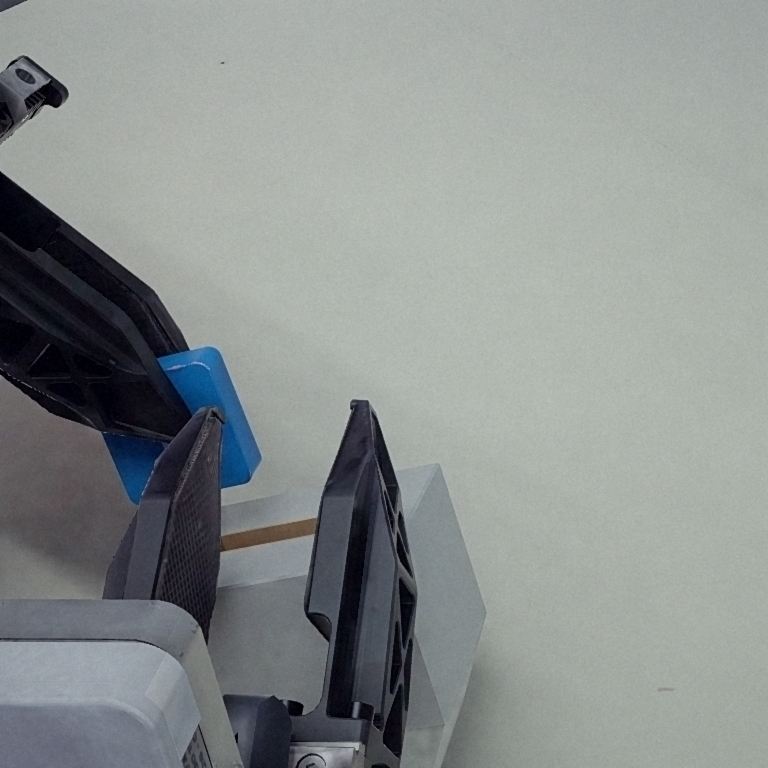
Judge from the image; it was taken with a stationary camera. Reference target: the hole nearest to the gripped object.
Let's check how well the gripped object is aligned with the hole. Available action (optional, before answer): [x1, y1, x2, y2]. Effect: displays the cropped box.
[10, 368, 410, 768]
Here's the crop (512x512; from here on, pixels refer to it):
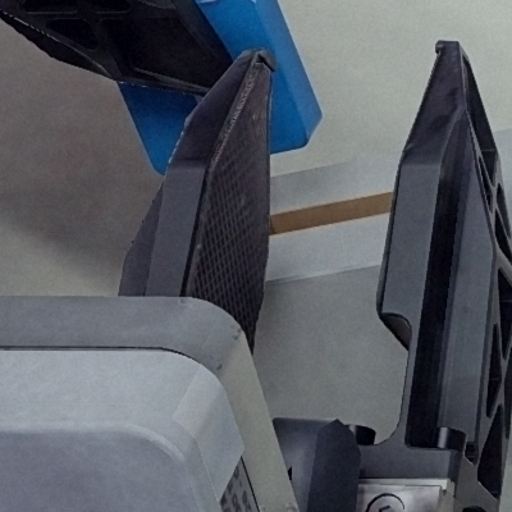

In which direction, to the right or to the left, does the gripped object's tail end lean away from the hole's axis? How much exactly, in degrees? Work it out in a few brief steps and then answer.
Leading end at (241, 151)
10 mm back along its center line: (222, 104)
If it were straight, that would be at (224, 102)
The difference has a component of 2.2 px to the left
At about 5.49 px/mm, that's 2.2 / 5.49 = 0.4 mm
Its tail end leans asin(0.4 / 10) = 2° that way, so its leading end points to the right
=> 2° left

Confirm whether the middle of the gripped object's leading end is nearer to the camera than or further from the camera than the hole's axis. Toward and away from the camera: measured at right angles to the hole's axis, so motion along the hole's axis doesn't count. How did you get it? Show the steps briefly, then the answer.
Leading end at (241, 151), hole at (341, 211)
Gap along the axis ≈ 14.0 mm
Pushed straight in, it lands at (266, 218)
Its miss has a component of 18.7 px further from the camera
Scale that way ≈ 1.79 px/mm
Offset = 18.7 / 1.79 = 10.4 mm
=> further

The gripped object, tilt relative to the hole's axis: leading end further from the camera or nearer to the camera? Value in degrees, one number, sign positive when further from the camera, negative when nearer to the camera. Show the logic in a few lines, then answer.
If it were straight, the gripped object would be seen about 73° from end-on
It's seen about 69° from end-on
Its tail end leans 73 - 69 = 4° nearer to the camera, so its leading end points further from the camera
=> +4

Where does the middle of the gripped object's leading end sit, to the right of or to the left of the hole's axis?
left

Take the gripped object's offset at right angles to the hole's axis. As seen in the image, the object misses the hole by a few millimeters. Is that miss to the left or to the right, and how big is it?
To the left, 13.5 mm

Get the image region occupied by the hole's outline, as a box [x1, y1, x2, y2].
[252, 183, 431, 239]

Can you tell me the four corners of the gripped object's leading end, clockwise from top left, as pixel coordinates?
(175, 155), (325, 123), (311, 147), (158, 179)

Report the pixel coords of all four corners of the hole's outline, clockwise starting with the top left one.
(269, 215), (431, 183), (417, 207), (252, 239)

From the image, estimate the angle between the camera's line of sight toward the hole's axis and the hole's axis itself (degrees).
70

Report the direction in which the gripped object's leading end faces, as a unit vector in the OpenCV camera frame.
[0.32, 0.88, 0.34]
